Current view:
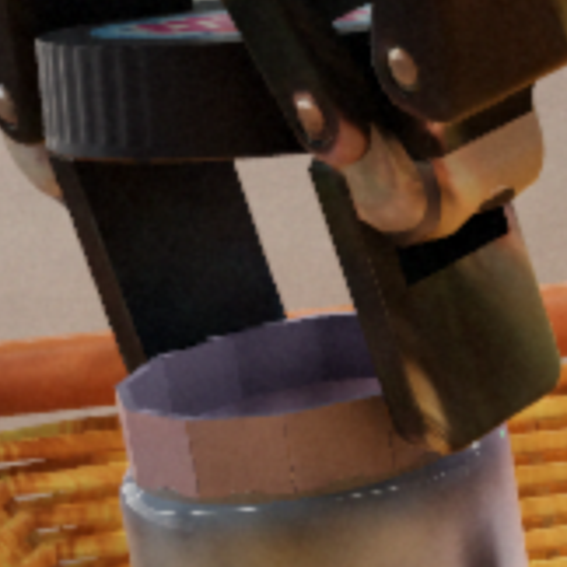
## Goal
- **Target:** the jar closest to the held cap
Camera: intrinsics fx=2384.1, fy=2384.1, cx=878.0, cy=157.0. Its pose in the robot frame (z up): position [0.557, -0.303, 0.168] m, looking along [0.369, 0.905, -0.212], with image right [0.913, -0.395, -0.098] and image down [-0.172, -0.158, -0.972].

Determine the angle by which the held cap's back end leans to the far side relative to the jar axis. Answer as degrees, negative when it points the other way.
3
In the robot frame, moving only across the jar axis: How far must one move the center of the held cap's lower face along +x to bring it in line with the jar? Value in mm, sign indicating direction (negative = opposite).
0
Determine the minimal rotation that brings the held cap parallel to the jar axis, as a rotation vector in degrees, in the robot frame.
[2, -4, 0]
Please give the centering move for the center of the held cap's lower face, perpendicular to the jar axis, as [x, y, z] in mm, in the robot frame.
[-0.4, -0.5, 0.0]
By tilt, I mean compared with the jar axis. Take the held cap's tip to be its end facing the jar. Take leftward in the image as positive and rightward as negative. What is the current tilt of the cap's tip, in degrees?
4°
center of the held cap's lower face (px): (267, 130)
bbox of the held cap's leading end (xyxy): [47, 102, 477, 163]
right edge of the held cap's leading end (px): (477, 113)
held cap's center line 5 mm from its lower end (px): (263, 90)
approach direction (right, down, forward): [0.10, 0.97, 0.21]
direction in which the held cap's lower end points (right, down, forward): [0.05, 0.99, 0.15]
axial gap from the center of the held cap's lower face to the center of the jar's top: 30 mm
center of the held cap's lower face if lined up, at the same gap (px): (264, 131)
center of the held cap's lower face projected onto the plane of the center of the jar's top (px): (302, 358)
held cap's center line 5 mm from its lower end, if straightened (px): (260, 90)
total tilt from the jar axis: 5°
